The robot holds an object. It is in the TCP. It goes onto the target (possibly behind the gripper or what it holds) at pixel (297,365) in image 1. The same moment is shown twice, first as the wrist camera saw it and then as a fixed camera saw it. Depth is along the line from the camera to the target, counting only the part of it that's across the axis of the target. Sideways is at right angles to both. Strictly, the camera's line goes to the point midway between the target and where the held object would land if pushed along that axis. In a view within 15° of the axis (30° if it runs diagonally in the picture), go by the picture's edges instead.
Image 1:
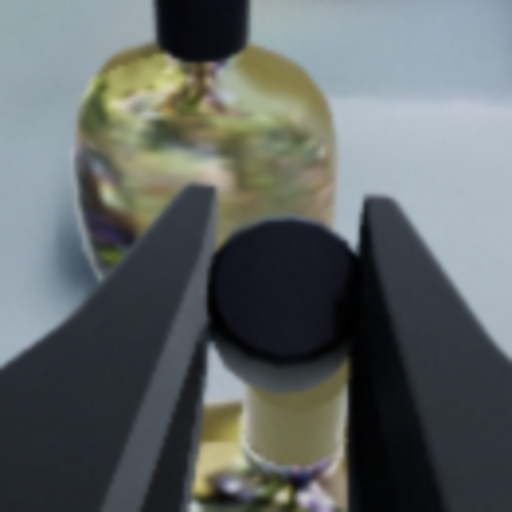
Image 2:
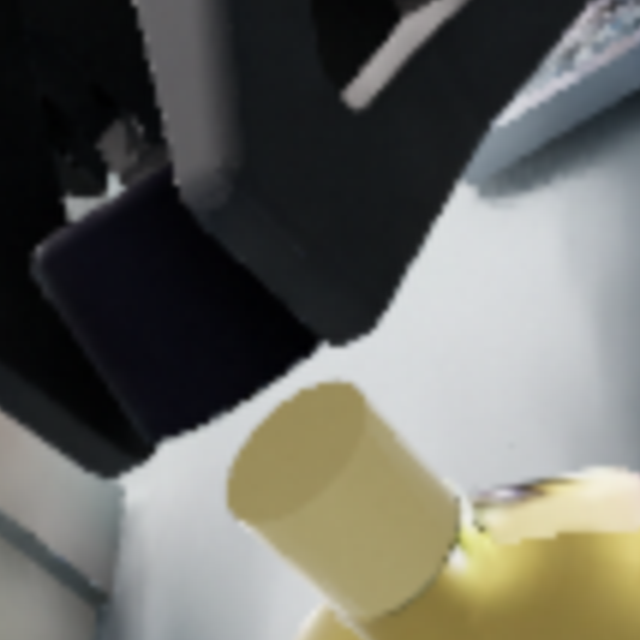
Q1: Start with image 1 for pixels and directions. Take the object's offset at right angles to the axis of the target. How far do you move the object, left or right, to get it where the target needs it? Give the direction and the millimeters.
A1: 2 mm right
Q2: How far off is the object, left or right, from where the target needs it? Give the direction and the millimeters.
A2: 2 mm left
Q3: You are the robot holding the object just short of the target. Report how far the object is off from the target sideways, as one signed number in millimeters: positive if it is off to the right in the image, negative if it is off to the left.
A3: -2 mm
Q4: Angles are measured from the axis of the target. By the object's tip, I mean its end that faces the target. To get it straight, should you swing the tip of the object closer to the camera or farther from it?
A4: closer
